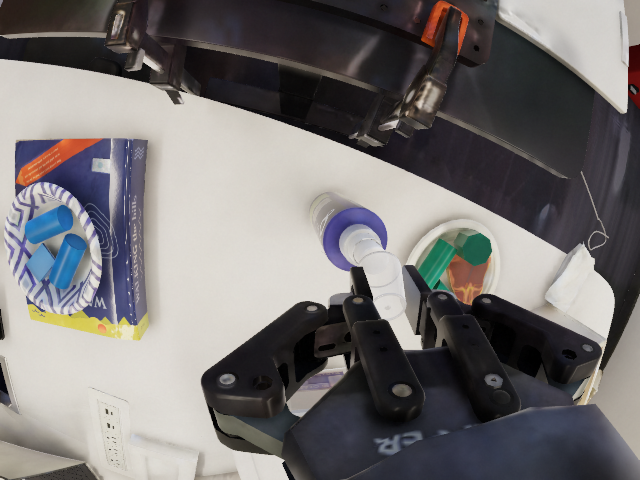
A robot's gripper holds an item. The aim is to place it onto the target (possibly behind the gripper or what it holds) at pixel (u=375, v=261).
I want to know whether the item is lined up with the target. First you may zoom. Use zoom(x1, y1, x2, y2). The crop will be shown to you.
zoom(330, 220, 430, 320)
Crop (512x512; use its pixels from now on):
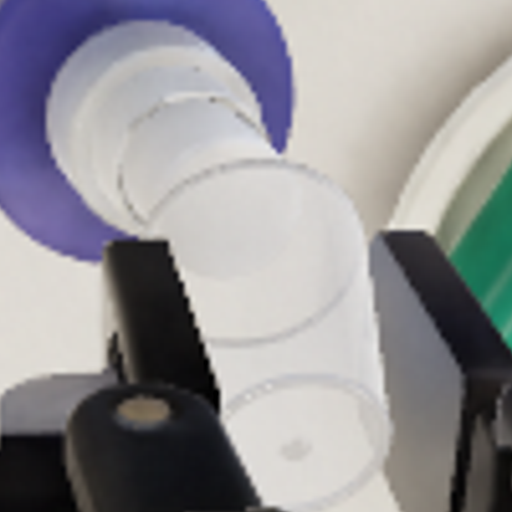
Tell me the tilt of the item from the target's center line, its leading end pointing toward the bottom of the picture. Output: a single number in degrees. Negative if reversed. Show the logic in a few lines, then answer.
Leading end at [248, 254]
30 mm back along its center line: [293, 440]
If it were straight, that would be at [337, 357]
The difference has a component of 88.1 px toward the bottom of the picture
At about 9.65 px/mm, that's 88.1 / 9.65 = 9.1 mm
Its back end leans asin(9.1 / 30) = 18° that way, so its leading end points toward the top of the picture
Final answer: -18
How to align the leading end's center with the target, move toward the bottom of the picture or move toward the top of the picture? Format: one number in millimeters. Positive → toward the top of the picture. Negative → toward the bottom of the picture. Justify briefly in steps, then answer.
Leading end at [248, 254], target at [231, 212]
Gap along the axis ≈ 13.1 mm
Pushed straight on, it lands at [217, 218]
Its miss has a component of 5.4 px toward the bottom of the picture
Scale that way ≈ 8.13 px/mm
Offset = 5.4 / 8.13 = 0.7 mm
Final answer: 0.7
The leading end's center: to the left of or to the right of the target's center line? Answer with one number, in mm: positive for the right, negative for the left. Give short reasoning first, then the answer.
Leading end at [248, 254], target at [231, 212]
Gap along the axis ≈ 13.1 mm
Pushed straight on, it lands at [217, 218]
Its miss has a component of 14.1 px to the left
Scale that way ≈ 8.17 px/mm
Offset = 14.1 / 8.17 = 1.7 mm
Final answer: -1.7
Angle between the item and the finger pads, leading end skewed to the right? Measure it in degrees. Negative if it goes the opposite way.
0
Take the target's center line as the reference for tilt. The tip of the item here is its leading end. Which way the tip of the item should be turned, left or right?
It should be turned to the left.
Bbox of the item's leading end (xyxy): [133, 156, 363, 344]
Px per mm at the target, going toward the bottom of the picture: 8.1
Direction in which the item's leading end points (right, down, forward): [0.00, -0.52, 0.85]
